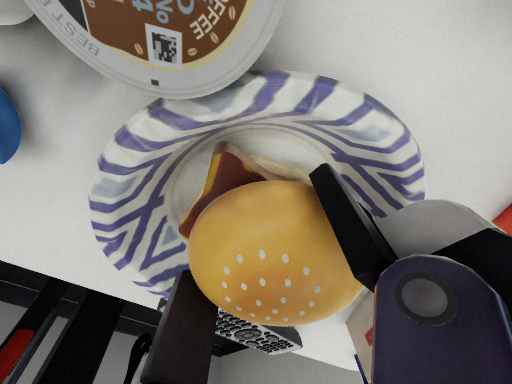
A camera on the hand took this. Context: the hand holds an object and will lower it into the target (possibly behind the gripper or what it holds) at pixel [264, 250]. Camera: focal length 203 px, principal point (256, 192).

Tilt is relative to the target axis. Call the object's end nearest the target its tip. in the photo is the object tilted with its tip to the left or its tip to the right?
right
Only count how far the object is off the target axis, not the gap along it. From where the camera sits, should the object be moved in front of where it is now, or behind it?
behind
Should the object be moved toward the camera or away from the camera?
away from the camera
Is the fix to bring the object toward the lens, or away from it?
Away from the lens, 8.9 mm.
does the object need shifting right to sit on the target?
no
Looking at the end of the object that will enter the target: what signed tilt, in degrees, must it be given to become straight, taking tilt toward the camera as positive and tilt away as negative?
10.9°
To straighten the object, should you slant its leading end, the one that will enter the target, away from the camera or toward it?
toward
